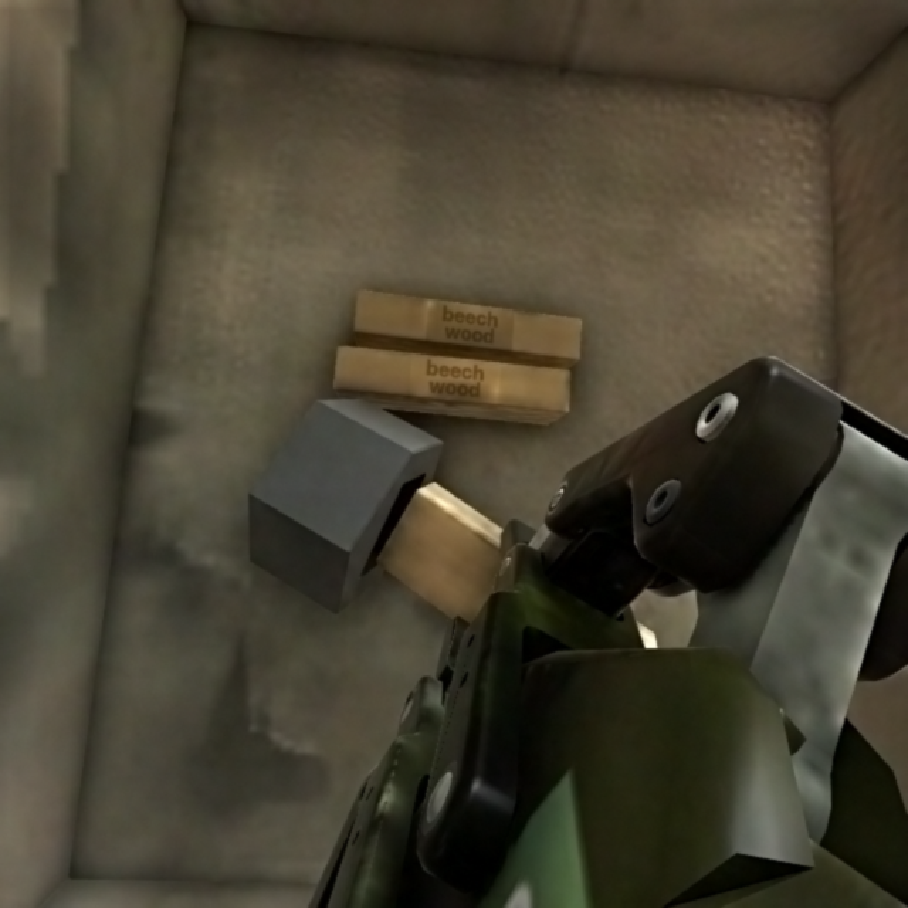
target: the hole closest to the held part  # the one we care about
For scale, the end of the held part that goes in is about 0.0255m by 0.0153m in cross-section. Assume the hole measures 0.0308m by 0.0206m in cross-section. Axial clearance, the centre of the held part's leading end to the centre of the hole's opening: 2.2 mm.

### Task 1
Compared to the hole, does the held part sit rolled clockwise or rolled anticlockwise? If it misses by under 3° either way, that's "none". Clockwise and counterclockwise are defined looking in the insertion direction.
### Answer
none

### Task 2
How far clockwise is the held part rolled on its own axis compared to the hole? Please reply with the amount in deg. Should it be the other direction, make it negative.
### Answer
1

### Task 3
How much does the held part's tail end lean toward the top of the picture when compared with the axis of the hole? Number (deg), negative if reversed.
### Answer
-4

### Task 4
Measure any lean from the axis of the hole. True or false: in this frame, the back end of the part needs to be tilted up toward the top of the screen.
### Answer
True

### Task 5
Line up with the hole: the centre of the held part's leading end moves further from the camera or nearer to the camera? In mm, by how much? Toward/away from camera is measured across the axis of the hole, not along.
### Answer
0.3 mm nearer

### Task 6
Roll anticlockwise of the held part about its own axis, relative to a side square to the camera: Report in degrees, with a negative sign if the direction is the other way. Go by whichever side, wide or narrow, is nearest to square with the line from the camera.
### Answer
21

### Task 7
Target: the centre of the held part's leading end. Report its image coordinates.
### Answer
(404, 520)

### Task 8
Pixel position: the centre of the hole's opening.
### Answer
(393, 524)

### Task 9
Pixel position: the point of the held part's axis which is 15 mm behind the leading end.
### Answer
(447, 549)

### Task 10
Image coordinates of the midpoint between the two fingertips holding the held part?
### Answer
(510, 585)

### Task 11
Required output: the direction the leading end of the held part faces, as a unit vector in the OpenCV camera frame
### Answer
[-0.83, -0.53, 0.18]

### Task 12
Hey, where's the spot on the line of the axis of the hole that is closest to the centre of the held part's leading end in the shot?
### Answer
(400, 527)

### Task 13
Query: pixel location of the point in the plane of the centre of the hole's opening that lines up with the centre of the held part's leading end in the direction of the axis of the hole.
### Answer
(398, 516)
